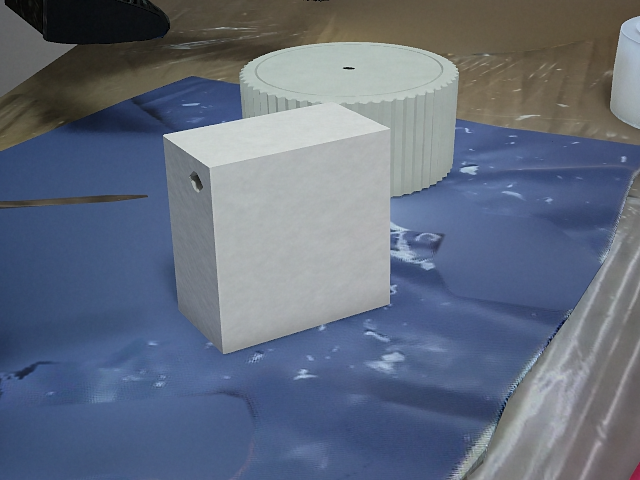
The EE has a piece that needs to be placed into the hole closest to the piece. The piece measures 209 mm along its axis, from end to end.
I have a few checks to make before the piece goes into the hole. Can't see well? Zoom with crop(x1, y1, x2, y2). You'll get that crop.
crop(20, 60, 260, 300)
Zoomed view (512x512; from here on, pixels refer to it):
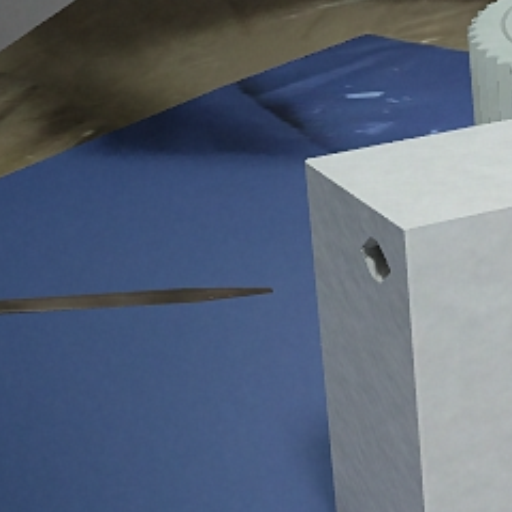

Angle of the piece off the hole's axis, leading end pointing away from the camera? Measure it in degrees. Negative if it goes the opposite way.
0

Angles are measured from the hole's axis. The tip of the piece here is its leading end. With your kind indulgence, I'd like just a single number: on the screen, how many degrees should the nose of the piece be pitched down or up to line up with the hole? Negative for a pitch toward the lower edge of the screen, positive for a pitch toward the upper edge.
+9°

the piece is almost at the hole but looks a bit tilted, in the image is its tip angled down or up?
its tip is angled down.

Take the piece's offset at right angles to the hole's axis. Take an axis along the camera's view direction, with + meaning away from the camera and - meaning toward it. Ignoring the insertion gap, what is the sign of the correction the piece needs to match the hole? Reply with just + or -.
+

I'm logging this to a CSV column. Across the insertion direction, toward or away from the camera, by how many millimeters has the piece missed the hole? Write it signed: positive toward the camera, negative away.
7.2

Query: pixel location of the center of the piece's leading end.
(271, 290)

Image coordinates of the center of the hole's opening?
(375, 260)

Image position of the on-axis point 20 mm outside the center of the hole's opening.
(229, 292)

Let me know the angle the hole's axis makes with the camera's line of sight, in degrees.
69°

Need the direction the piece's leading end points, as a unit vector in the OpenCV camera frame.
[0.89, -0.08, 0.45]

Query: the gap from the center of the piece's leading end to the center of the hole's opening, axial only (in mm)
17.0 mm

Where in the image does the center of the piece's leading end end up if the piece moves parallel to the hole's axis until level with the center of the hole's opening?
(397, 262)
